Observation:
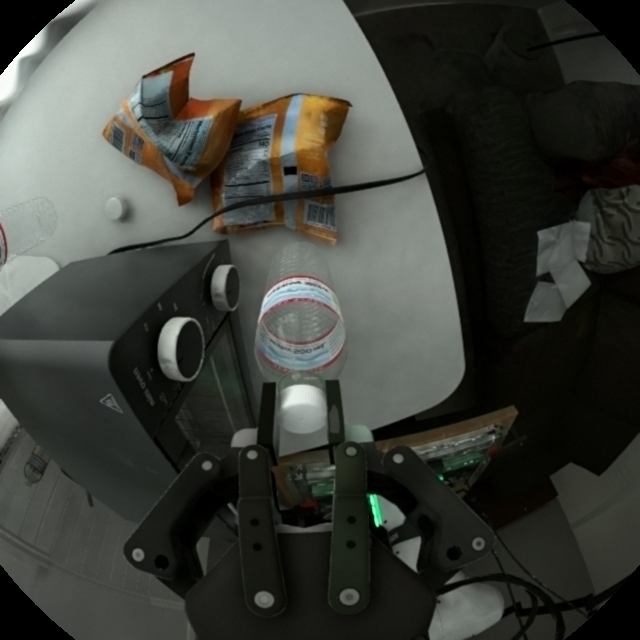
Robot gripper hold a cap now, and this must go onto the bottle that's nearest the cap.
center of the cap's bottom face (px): x=302, y=402
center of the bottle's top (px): x=301, y=389
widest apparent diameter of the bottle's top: 50 px
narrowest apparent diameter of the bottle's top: 34 px
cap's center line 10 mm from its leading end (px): x=302, y=417
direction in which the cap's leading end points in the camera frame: [-0.05, -0.54, 0.84]
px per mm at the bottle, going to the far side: 1.2
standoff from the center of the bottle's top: 13 mm
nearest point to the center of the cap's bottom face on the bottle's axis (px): x=302, y=406
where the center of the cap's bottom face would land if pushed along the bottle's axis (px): x=301, y=385
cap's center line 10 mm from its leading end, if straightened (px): x=302, y=417
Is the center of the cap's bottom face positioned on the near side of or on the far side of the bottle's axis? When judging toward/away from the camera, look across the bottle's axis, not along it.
near side
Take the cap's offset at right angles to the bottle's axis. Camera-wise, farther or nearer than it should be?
Nearer
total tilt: 0.8°
